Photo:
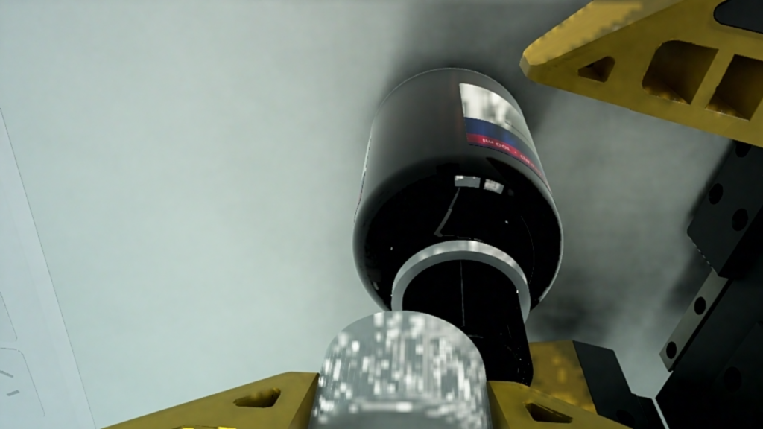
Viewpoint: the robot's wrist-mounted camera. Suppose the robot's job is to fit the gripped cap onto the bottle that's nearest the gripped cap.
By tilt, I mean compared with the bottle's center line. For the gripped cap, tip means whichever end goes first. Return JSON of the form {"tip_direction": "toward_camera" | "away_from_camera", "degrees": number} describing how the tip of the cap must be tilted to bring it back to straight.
{"tip_direction": "toward_camera", "degrees": 6}
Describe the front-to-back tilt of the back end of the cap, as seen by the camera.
Leaning toward the camera
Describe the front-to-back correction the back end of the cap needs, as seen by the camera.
Leaning away from the camera
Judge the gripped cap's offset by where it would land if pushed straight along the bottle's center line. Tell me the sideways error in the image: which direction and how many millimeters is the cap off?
Left, 11 mm
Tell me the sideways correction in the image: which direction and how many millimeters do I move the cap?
Right, 11 mm
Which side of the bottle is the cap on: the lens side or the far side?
the lens side
